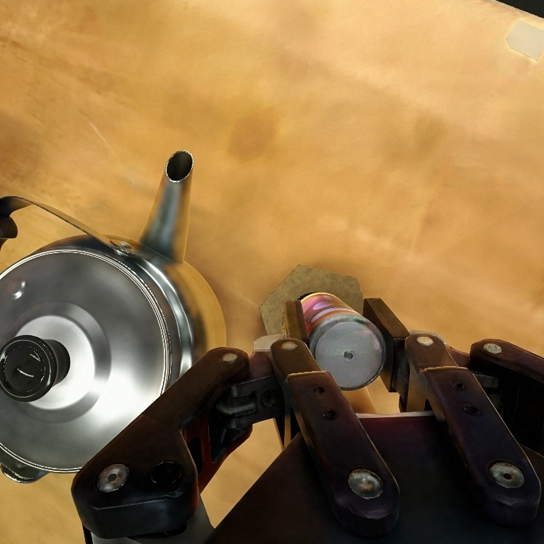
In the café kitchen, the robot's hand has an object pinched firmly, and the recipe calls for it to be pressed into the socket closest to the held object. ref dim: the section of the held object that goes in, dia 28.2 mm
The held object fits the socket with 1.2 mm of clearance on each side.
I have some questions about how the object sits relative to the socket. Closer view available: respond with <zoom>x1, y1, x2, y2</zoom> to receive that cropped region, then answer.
<zoom>250, 250, 400, 400</zoom>
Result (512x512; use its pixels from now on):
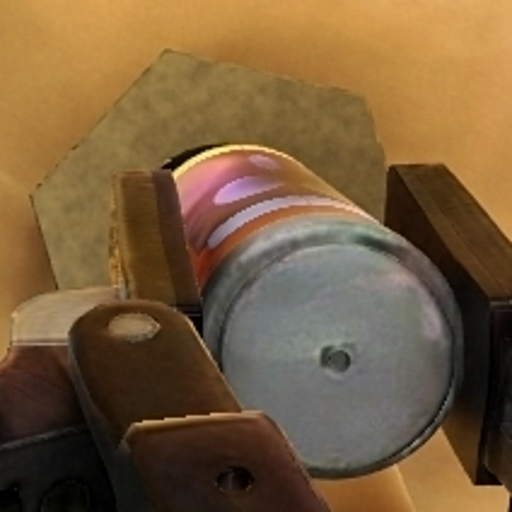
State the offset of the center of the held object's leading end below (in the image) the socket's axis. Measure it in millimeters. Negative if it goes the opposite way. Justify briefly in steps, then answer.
Leading end at [240, 237], socket at [224, 243]
Gap along the axis ≈ 10.1 mm
Pushed straight in, it lands at [241, 232]
Its miss has a component of 10.7 px up in the image
Scale that way ≈ 6.68 px/mm
Offset = 10.7 / 6.68 = 1.6 mm
Answer: -1.6
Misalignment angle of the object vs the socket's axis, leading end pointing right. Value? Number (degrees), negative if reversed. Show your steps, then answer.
Leading end at [240, 237]
50 mm back along its center line: [308, 346]
If it were straight, that would be at [237, 269]
The difference has a component of 70.0 px right
At about 9.47 px/mm, that's 70.0 / 9.47 = 7.4 mm
Its rear end leans asin(7.4 / 50) = 9° that way, so its leading end points left
Answer: -9
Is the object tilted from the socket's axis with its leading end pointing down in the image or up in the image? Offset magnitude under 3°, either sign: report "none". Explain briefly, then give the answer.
Leading end at [240, 237]
50 mm back along its center line: [308, 346]
If it were straight, that would be at [237, 269]
The difference has a component of 77.5 px down in the image
At about 9.44 px/mm, that's 77.5 / 9.44 = 8.2 mm
Its rear end leans asin(8.2 / 50) = 9° that way, so its leading end points up in the image
Answer: up
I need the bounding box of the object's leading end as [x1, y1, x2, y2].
[144, 143, 336, 329]
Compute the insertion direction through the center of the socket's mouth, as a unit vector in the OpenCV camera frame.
[0.13, 0.05, 0.99]
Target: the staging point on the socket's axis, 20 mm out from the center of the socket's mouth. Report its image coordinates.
[221, 253]
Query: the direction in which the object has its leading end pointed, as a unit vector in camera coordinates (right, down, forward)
[-0.02, -0.11, 0.99]
